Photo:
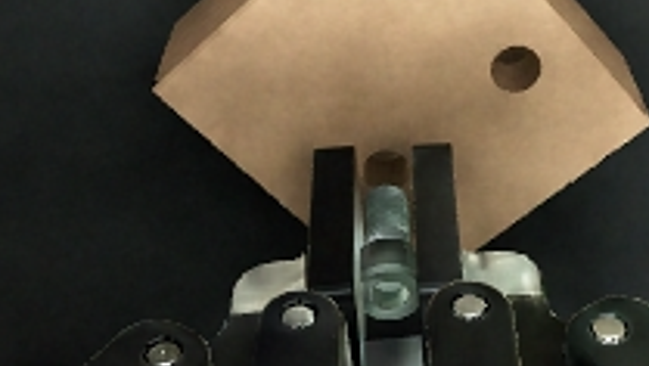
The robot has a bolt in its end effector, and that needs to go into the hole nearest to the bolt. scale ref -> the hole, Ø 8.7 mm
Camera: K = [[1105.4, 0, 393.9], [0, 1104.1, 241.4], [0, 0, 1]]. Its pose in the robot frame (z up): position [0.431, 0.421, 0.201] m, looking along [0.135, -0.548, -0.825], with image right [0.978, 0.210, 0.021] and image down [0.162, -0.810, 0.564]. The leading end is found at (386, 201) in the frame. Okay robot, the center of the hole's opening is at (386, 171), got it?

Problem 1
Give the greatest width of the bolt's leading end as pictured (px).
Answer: 43 px
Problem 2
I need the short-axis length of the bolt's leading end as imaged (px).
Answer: 33 px
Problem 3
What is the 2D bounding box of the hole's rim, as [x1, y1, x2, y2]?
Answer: [362, 150, 410, 191]
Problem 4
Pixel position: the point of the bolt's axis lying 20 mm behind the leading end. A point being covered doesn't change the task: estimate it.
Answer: (388, 276)
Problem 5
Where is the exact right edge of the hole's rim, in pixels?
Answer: (410, 170)
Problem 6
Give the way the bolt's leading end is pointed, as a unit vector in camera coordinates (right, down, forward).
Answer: [-0.02, -0.65, 0.76]
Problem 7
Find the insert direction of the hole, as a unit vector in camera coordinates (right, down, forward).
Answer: [-0.02, -0.56, 0.83]
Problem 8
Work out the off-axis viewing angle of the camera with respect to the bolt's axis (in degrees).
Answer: 39°
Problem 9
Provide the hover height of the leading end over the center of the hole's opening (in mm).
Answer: 2.6 mm
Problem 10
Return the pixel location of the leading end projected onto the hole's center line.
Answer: (386, 178)
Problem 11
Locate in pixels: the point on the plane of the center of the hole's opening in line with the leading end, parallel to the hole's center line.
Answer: (386, 194)
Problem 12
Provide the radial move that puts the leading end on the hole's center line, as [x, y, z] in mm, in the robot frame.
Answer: [-1.0, 4.8, 0.0]
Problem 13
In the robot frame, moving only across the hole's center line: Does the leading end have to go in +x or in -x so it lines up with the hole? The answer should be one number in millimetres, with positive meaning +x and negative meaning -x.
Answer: -1.0
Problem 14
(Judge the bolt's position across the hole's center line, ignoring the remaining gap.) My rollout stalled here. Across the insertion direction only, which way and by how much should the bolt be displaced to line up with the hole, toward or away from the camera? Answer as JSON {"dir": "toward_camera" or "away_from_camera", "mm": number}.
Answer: {"dir": "toward_camera", "mm": 4.9}
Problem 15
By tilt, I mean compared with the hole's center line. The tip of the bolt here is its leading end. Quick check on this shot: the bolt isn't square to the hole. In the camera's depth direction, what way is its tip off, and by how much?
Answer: Toward the camera, 6°
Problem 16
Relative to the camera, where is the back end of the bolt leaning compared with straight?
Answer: Away from the camera
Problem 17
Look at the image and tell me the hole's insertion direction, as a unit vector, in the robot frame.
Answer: [0.00, 0.00, -1.00]
